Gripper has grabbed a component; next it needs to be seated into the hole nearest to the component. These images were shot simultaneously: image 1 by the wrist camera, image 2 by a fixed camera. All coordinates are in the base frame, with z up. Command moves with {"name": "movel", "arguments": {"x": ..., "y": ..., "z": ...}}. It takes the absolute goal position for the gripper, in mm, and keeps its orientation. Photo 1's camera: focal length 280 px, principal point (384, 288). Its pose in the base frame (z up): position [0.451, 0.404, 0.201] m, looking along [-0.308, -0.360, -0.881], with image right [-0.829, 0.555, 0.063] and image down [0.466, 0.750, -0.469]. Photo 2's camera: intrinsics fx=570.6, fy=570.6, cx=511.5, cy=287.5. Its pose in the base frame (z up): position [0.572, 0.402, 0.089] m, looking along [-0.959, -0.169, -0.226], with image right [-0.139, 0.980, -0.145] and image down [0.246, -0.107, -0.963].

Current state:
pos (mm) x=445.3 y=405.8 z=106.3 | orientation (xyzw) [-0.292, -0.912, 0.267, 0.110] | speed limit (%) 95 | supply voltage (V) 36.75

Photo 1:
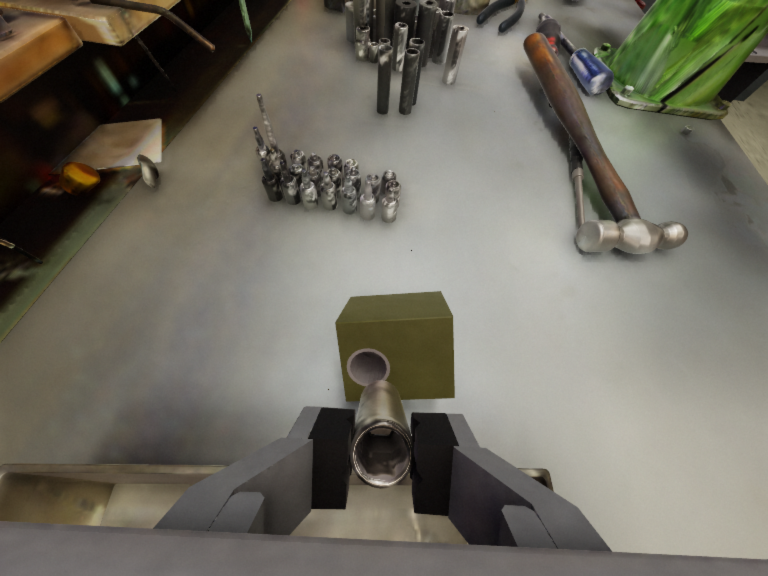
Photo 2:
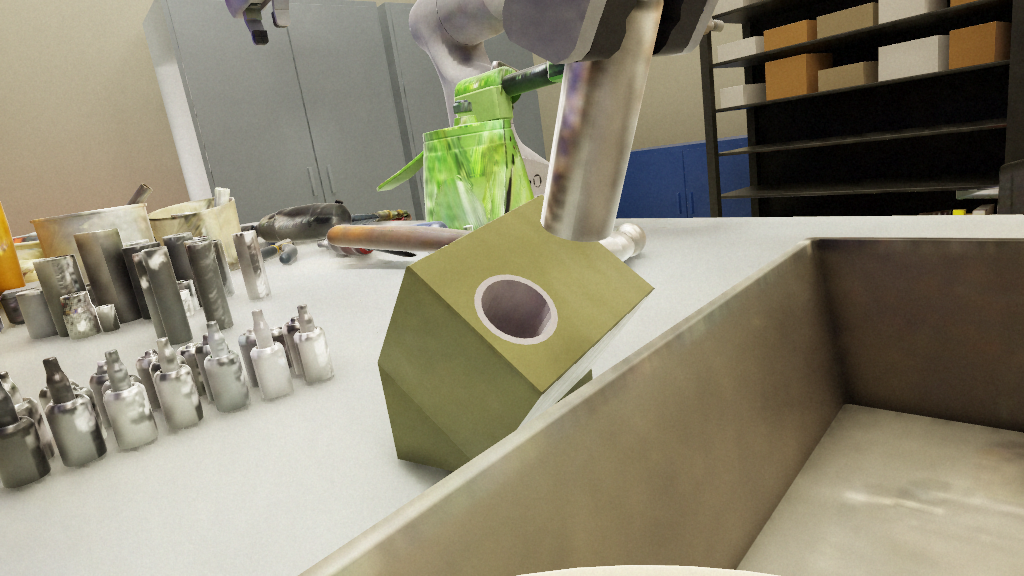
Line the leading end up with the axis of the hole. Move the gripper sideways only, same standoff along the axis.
{"name": "movel", "arguments": {"x": 452.0, "y": 401.1, "z": 105.3}}

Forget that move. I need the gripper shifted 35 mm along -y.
{"name": "movel", "arguments": {"x": 445.3, "y": 370.8, "z": 106.3}}

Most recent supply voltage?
36.75 V
